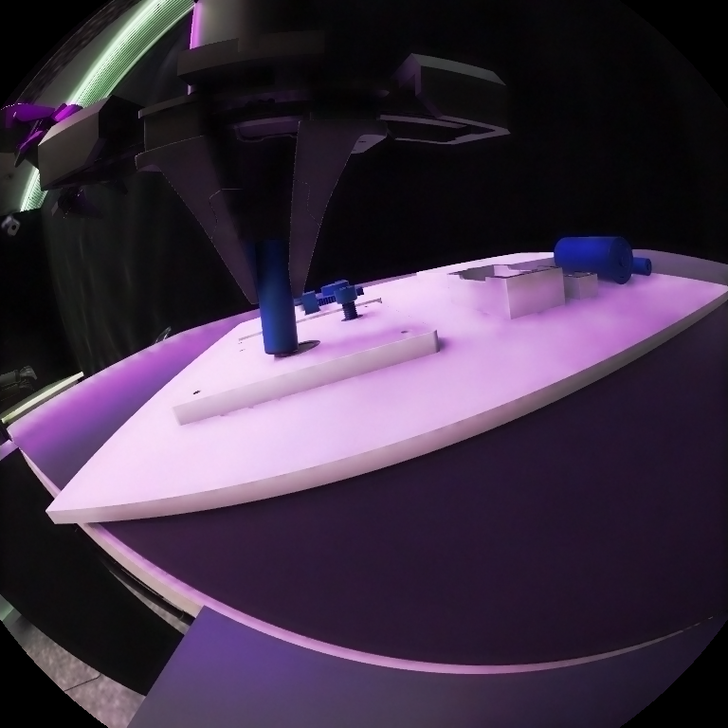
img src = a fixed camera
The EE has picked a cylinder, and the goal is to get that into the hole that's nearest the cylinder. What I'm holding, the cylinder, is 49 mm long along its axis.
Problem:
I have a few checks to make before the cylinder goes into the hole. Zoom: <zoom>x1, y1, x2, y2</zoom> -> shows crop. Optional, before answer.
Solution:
<zoom>180, 220, 360, 400</zoom>
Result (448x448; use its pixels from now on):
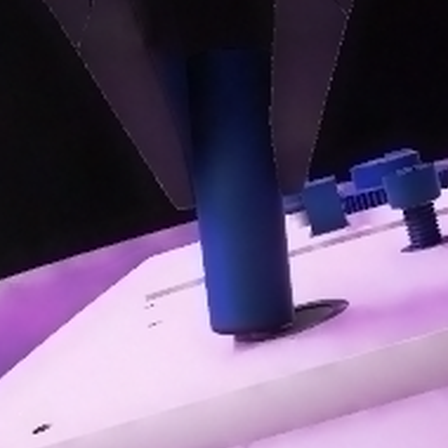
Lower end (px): (253, 326)
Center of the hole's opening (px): (291, 319)
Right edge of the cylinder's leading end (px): (295, 321)
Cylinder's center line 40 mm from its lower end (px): (232, 104)
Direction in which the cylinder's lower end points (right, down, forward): [0.06, 0.97, 0.25]
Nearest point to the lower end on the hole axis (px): (288, 311)
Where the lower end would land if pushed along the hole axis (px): (256, 335)
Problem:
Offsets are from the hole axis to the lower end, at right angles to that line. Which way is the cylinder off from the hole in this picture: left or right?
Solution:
left
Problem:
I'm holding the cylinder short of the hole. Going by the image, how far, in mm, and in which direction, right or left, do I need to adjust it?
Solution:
7 mm, right
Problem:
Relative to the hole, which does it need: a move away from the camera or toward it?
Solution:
away
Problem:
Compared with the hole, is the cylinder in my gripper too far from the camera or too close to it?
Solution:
It's too close to the camera.
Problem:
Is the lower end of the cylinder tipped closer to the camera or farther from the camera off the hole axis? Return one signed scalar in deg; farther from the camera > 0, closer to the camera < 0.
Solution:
-2
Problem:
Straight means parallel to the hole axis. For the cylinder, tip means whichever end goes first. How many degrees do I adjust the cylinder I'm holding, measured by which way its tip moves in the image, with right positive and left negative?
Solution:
11°
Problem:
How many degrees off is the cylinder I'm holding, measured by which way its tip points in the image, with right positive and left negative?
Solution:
-11°
